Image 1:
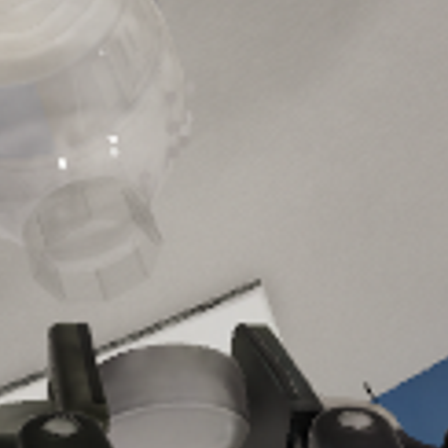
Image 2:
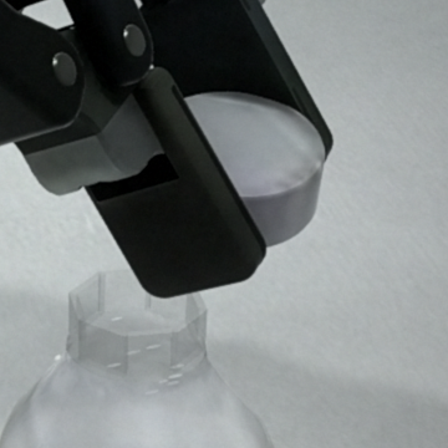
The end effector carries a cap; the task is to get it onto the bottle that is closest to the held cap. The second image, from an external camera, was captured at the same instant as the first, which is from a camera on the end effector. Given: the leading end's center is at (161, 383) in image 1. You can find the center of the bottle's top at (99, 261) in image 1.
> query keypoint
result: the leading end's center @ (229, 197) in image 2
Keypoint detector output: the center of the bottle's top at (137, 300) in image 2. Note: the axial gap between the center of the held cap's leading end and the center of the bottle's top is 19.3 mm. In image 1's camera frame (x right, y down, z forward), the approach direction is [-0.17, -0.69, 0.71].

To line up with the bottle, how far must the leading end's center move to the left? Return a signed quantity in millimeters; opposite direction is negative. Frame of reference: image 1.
4.0
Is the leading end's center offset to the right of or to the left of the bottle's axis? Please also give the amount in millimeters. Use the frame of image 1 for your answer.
right, 4.0 mm
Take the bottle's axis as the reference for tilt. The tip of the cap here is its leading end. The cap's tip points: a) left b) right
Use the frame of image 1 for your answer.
b
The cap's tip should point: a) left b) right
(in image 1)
a
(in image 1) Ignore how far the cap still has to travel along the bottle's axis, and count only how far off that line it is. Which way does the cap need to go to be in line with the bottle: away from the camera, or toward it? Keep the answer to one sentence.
It needs to go toward the camera.
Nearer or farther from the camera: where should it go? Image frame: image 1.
nearer
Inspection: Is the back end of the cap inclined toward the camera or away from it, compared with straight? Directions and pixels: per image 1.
The back end is inclined 4° away from the camera.
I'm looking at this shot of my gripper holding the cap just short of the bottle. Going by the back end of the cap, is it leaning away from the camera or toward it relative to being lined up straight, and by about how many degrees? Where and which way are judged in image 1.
Away from the camera, 4°
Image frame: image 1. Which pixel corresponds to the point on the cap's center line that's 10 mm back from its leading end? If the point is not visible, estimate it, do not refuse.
(166, 433)
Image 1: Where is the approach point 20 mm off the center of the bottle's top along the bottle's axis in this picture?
(126, 348)
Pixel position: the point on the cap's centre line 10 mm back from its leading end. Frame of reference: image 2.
(234, 150)
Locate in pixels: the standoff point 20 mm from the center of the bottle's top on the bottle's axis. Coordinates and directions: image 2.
(140, 198)
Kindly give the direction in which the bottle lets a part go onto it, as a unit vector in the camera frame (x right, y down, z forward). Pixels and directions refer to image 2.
[0.01, 0.89, 0.46]
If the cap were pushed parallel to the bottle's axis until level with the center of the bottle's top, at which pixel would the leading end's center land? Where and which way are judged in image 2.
(224, 295)
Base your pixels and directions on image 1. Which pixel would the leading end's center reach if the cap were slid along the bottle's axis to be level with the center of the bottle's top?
(134, 302)
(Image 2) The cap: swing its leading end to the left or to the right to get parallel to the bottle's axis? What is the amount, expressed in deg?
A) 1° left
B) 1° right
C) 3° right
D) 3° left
C
